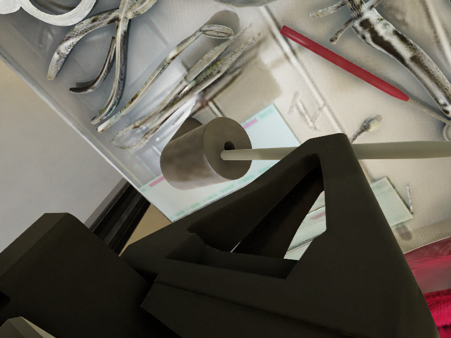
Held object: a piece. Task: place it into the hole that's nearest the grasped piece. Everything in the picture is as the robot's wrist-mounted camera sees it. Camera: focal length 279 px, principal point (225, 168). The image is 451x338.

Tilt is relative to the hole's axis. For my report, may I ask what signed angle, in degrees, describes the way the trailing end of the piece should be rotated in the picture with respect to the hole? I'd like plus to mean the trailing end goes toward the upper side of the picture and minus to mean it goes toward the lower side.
+11°
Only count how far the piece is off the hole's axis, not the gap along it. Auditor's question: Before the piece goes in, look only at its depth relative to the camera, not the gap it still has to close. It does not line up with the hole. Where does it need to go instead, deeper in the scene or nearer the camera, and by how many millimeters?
Deeper in the scene, 8 mm
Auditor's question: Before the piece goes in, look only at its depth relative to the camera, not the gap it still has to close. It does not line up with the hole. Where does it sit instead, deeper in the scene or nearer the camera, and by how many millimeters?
Nearer the camera, 8 mm
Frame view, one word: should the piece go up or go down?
up
